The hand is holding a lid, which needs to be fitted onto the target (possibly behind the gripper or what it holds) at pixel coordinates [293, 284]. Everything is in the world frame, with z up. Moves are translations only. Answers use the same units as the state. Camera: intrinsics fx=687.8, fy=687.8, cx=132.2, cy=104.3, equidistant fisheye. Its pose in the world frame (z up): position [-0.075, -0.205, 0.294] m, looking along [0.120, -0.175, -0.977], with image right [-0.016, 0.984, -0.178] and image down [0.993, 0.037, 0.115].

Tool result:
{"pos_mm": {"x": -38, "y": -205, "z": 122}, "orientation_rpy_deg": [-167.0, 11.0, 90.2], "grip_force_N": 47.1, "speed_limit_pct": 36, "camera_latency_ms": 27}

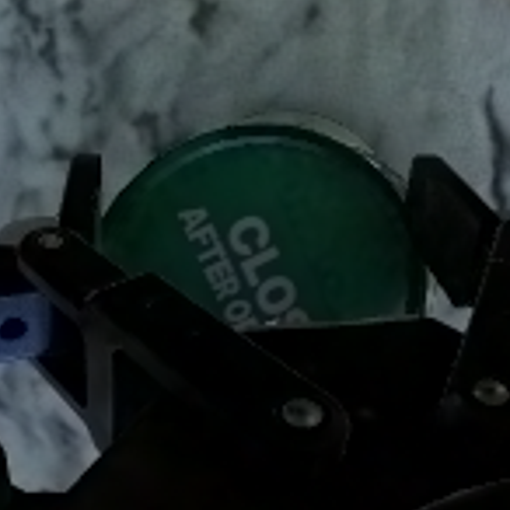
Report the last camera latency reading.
27 ms
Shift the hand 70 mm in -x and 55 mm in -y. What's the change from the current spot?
{"x": -70, "y": -55, "z": 0}
